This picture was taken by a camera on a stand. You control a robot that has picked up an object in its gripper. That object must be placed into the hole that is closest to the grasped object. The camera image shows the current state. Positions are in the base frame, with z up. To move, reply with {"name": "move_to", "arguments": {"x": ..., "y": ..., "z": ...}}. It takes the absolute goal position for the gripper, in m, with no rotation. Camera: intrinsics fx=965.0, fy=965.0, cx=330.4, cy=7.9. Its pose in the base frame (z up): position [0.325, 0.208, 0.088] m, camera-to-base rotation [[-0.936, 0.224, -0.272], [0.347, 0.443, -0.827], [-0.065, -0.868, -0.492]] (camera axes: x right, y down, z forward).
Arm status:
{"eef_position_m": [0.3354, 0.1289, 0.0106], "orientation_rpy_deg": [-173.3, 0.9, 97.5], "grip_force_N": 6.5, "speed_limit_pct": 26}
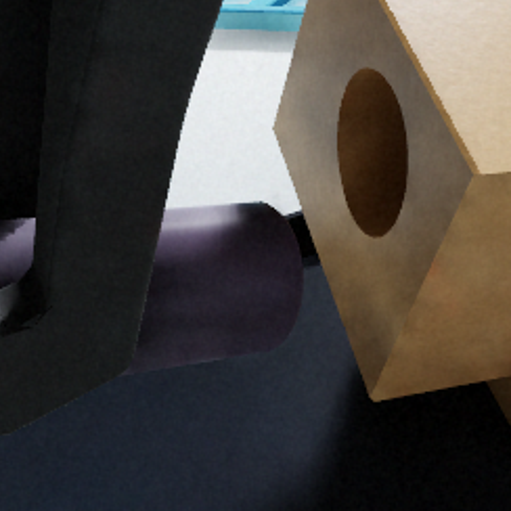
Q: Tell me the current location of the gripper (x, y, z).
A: [0.3354, 0.1289, 0.0106]

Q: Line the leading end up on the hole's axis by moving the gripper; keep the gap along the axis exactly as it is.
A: {"name": "move_to", "arguments": {"x": 0.3324, "y": 0.1241, "z": 0.0231}}

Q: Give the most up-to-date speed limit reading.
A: 26%
